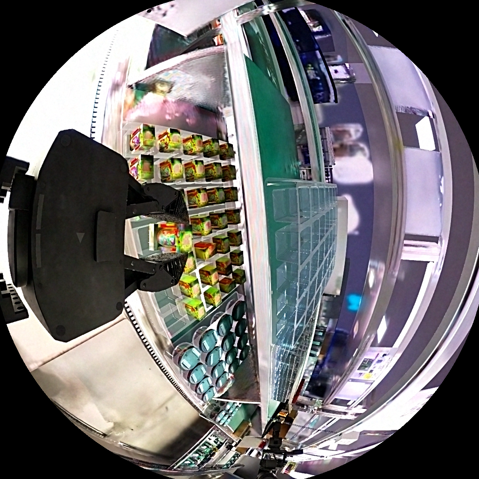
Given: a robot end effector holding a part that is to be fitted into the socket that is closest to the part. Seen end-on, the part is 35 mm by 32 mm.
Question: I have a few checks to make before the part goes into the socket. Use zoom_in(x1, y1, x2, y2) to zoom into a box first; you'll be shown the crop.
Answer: zoom_in(130, 190, 230, 290)
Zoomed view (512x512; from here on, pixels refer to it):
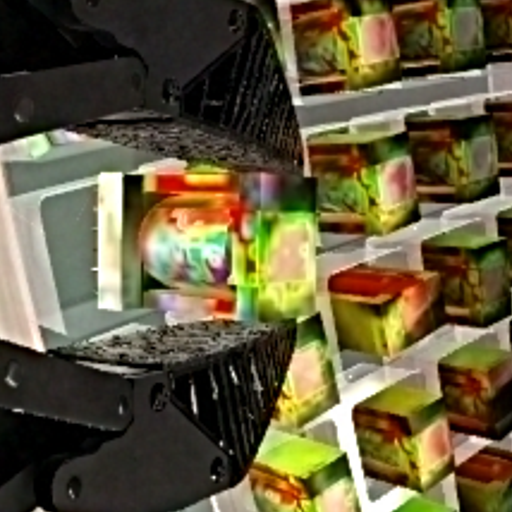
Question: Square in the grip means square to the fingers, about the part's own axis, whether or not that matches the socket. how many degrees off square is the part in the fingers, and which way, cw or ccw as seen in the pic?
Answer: 2° ccw
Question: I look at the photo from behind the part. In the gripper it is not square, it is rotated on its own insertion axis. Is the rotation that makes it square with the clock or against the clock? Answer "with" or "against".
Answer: with
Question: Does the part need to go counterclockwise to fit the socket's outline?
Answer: Yes
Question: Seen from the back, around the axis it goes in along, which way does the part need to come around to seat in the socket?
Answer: Counterclockwise
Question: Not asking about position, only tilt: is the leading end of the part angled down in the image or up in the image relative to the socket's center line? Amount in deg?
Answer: Down, 2°
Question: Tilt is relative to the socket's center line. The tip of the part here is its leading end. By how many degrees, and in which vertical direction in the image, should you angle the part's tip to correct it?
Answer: 2° up
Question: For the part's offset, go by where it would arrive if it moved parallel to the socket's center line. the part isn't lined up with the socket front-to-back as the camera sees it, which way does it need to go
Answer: back, away from the camera
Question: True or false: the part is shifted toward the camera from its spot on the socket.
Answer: True
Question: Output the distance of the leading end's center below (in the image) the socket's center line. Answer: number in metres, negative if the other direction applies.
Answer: -0.0043
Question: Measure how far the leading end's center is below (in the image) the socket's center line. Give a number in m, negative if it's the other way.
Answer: -0.0043
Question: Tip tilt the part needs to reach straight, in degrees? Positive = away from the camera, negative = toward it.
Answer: +10°
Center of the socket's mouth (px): (114, 252)
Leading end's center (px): (138, 238)
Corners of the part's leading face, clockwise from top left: (93, 186), (182, 190), (180, 285), (92, 292)
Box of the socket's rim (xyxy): [36, 165, 185, 344]
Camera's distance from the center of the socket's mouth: 25.1 cm
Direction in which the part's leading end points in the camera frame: [-0.93, -0.04, 0.38]
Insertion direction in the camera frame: [-0.84, -0.06, 0.54]
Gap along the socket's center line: 0.0183 m
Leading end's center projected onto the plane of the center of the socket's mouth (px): (106, 235)
